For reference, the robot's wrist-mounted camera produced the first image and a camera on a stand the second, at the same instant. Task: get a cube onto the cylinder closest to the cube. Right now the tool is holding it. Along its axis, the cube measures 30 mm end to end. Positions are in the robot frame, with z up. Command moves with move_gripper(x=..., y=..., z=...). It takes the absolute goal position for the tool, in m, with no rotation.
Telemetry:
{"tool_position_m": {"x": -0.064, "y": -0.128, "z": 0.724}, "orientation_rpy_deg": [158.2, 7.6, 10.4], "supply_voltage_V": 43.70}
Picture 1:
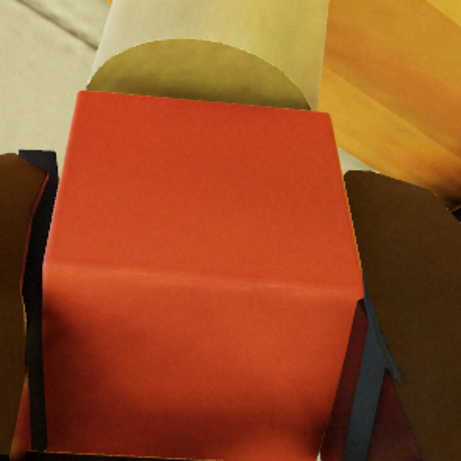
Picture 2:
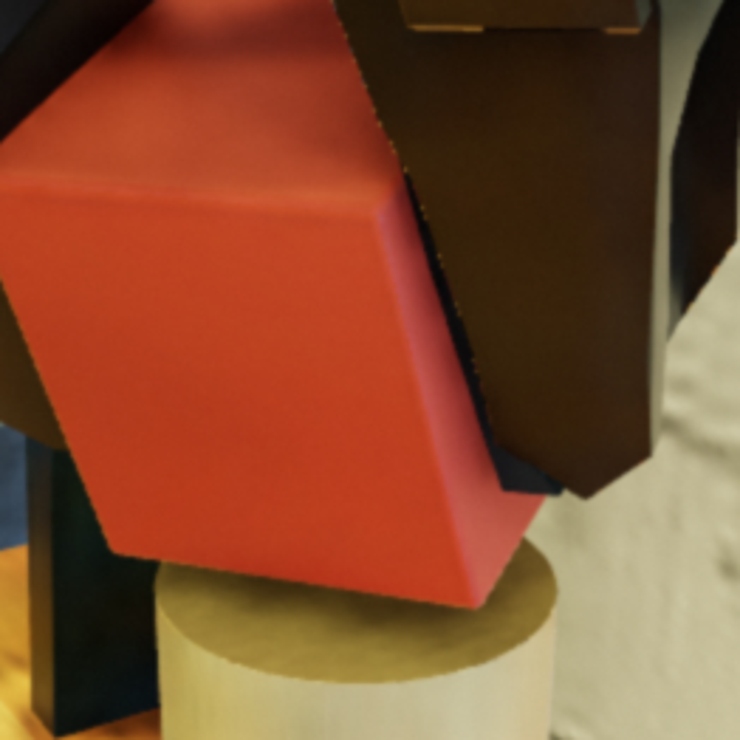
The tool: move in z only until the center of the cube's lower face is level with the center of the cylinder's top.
move_gripper(x=-0.064, y=-0.128, z=0.716)
